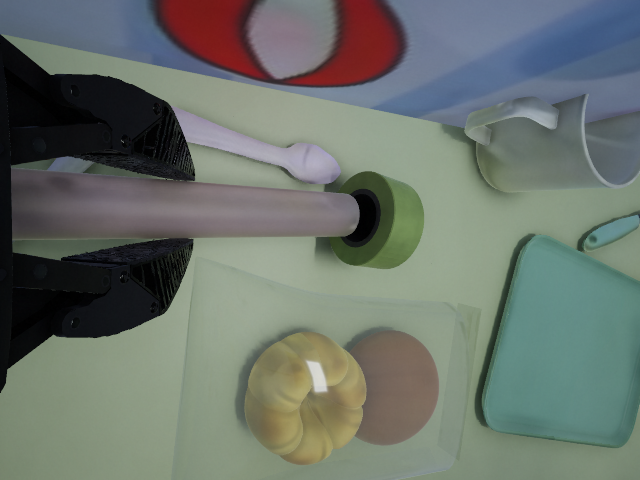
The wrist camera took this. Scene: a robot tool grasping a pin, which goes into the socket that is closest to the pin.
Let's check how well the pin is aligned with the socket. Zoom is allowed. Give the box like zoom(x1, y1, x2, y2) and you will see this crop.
zoom(190, 100, 400, 310)
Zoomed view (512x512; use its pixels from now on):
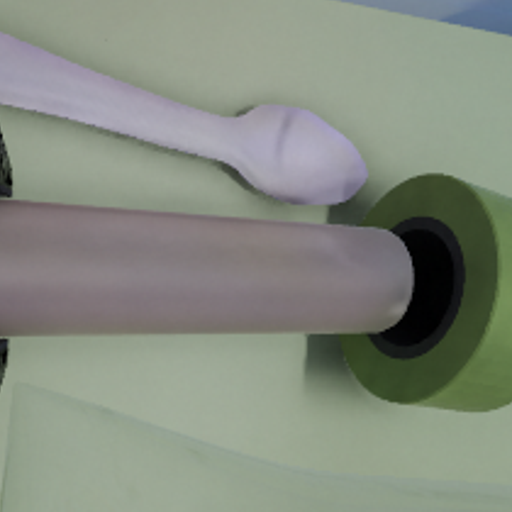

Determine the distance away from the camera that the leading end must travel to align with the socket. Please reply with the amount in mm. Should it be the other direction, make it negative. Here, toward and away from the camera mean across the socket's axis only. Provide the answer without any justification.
-2.8

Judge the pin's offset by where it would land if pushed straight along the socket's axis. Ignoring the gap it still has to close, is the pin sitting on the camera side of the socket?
No

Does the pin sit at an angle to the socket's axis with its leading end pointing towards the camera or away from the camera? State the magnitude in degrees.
0 degrees

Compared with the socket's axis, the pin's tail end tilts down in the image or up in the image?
down

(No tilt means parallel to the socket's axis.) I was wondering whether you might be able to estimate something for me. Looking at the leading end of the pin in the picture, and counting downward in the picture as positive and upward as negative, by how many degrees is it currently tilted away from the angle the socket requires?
-9°

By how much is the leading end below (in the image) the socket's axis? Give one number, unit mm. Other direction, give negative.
-0.1

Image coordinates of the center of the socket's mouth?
[409, 287]

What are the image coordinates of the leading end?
[382, 280]

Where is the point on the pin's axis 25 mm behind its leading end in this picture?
[312, 278]

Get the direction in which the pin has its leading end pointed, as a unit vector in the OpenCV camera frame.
[0.81, -0.01, 0.59]

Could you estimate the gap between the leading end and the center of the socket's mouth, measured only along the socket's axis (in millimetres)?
8.4

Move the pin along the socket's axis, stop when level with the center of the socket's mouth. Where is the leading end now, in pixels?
[402, 285]

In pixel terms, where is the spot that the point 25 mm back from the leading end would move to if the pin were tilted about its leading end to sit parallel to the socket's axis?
[314, 264]

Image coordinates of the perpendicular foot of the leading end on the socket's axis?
[388, 282]

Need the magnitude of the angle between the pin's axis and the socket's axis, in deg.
9
